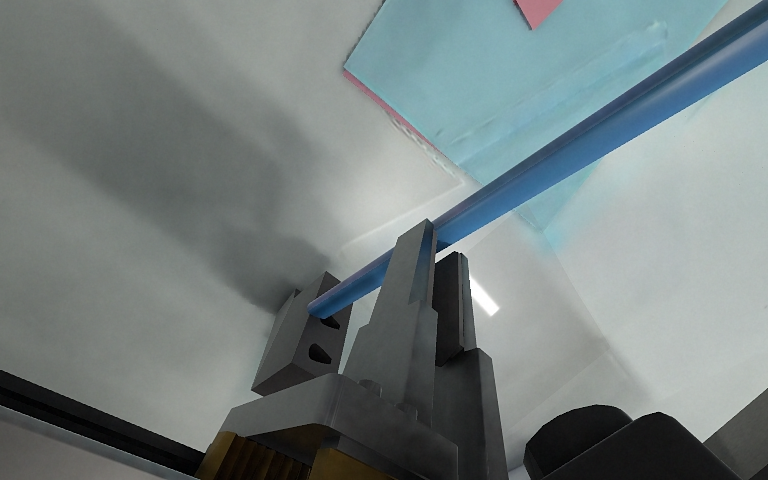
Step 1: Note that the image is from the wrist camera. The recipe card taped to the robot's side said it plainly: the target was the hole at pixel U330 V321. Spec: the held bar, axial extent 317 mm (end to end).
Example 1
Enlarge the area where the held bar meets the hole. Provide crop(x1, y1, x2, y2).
crop(250, 250, 360, 360)
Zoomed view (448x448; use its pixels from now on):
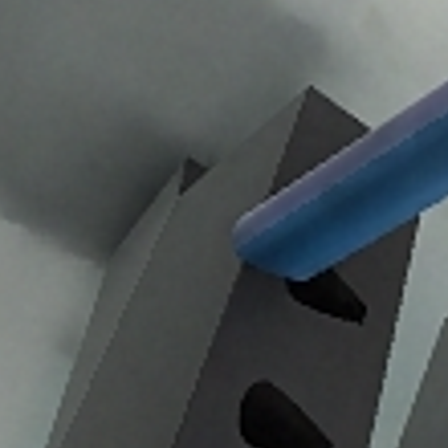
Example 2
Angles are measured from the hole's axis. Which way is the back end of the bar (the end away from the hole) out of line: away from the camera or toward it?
Toward it
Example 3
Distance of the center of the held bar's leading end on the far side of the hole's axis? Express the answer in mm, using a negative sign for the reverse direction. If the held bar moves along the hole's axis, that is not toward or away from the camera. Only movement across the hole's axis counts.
-7
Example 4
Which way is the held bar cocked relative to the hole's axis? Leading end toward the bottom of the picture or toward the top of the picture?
Up
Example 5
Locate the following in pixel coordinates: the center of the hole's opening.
x=326, y=290
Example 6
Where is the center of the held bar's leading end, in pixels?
x=270, y=251
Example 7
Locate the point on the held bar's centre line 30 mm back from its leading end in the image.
x=398, y=170
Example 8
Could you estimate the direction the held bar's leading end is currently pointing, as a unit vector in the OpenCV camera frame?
[-0.69, 0.49, 0.54]
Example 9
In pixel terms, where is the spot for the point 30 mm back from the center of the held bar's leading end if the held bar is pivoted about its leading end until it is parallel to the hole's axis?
x=403, y=148
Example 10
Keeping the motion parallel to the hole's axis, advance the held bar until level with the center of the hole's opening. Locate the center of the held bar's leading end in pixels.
x=261, y=258
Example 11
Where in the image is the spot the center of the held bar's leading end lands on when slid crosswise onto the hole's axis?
x=336, y=284
